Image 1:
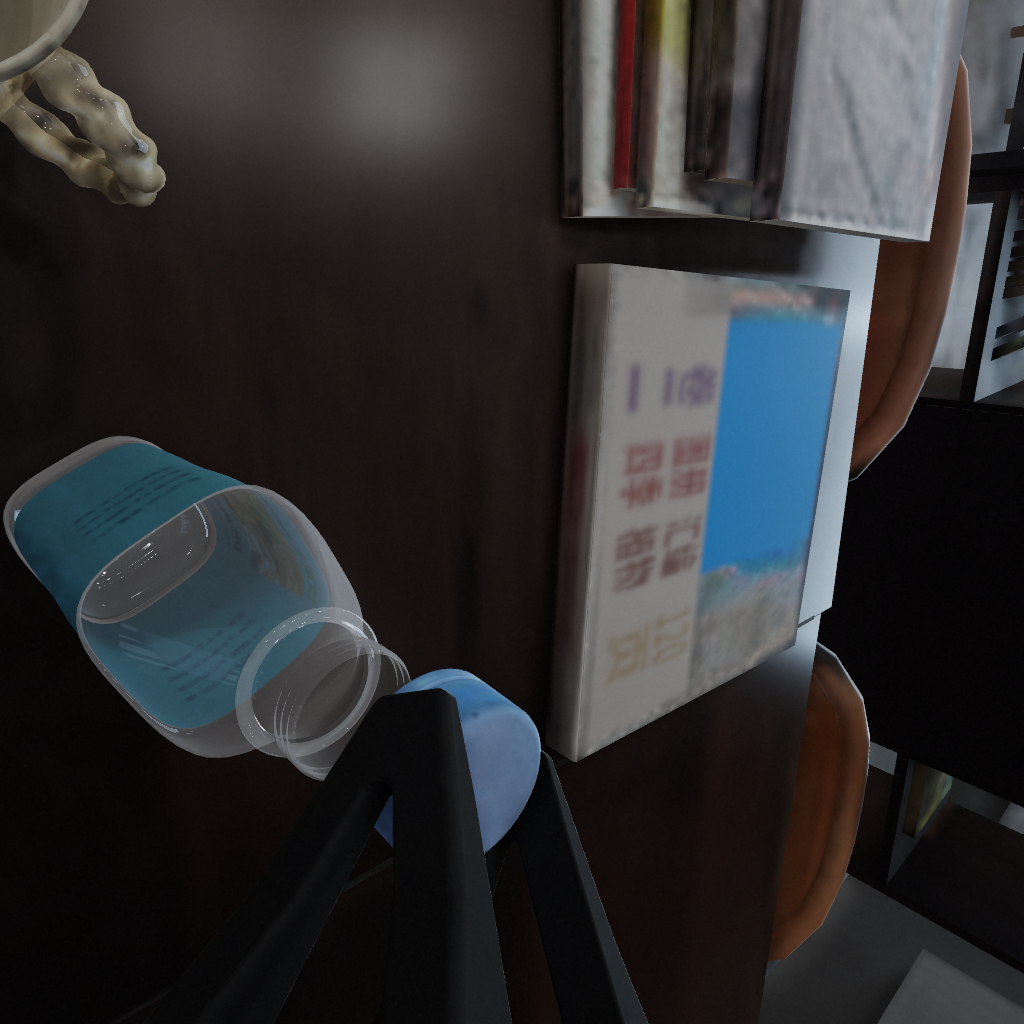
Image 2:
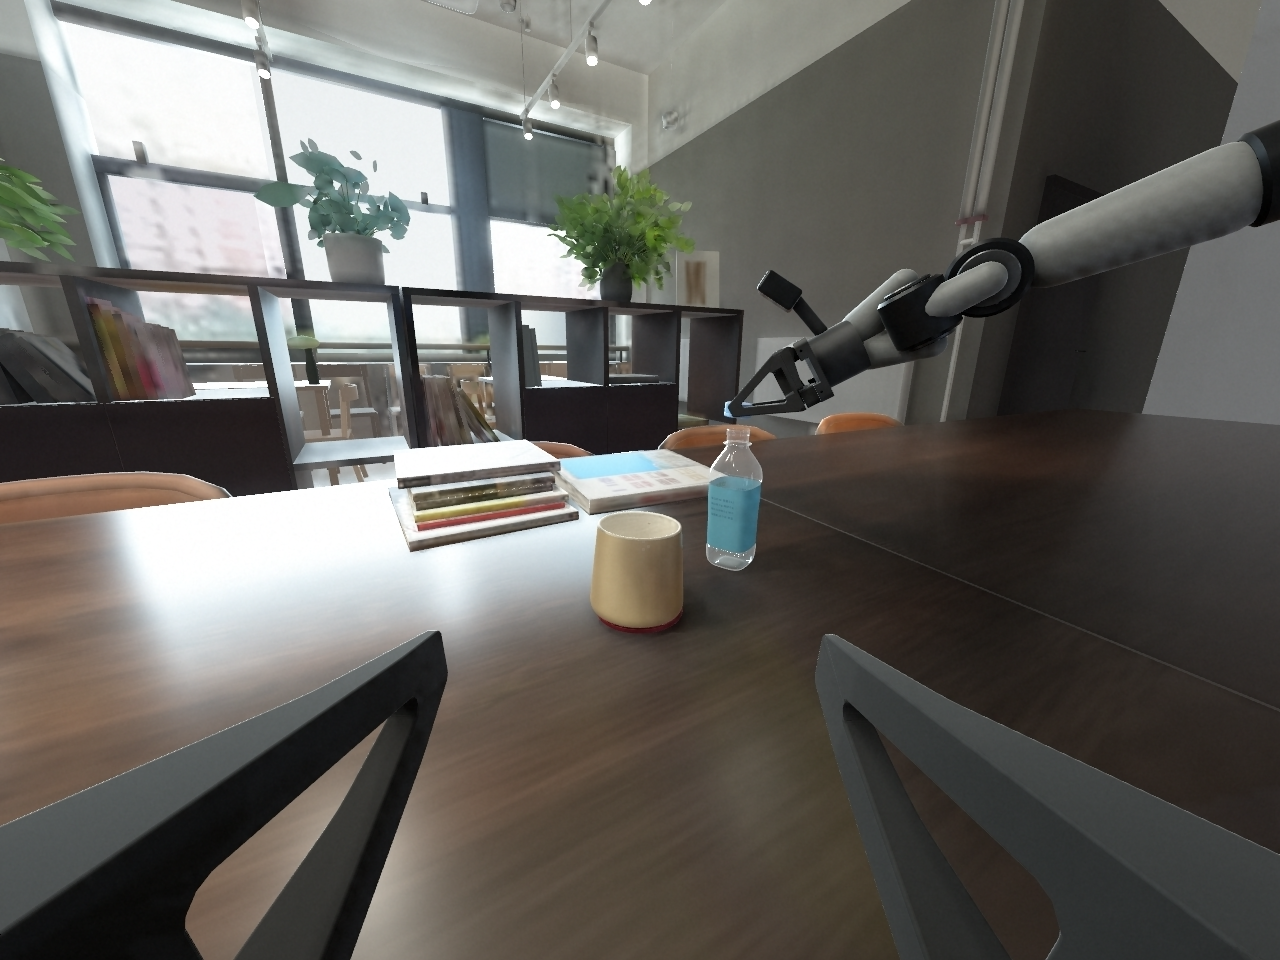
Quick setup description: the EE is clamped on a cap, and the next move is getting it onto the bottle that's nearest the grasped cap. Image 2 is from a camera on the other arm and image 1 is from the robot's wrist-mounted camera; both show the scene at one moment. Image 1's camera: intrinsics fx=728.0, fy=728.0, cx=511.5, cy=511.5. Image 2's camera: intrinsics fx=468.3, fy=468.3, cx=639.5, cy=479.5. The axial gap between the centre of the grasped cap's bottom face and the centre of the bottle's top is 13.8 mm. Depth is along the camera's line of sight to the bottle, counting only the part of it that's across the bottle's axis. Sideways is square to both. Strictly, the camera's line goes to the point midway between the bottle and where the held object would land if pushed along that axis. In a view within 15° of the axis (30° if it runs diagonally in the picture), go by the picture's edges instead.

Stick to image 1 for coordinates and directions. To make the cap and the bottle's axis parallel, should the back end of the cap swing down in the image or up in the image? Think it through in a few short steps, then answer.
Leading end at (424, 745)
10 mm back along its center line: (457, 774)
If it were straight, that would be at (459, 771)
The difference has a component of 3.8 px down in the image
At about 6.13 px/mm, that's 3.8 / 6.13 = 0.6 mm
Its back end leans asin(0.6 / 10) = 3° that way, so its leading end points up in the image
So: Up
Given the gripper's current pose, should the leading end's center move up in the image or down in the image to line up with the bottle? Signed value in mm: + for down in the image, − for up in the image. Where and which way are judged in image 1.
3.2
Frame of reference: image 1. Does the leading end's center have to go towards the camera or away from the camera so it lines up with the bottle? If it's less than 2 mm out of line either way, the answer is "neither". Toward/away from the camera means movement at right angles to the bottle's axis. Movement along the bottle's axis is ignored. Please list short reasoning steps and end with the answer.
Image 1: leading end at (424, 745), bottle at (355, 715)
Image 2: leading end at (737, 416), bottle at (738, 429)
Let g be the gap along the axis, d the offset away from image 1's camera, and s the offset downward in image 1
s ≈ -3.2 mm
In image 1 it looks 13.2 mm out along the axis: 0.68 g + 0.74 d + 0.01 s = 13.2
In image 2 it looks 14.5 mm out along the axis: 0.99 g + 0.15 d - 0.03 s = 14.5
Solving: g = 13.8 mm, d = 5.2 mm
So: Towards
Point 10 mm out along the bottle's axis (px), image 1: (385, 739)
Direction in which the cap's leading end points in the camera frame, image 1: [-0.65, -0.27, 0.71]
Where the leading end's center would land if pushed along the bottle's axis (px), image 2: (736, 428)
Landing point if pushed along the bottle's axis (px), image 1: (382, 714)
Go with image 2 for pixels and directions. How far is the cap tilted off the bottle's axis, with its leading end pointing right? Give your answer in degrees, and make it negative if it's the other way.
-4
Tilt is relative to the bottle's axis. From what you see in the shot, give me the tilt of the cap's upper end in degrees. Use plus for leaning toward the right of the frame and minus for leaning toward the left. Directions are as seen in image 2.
4°
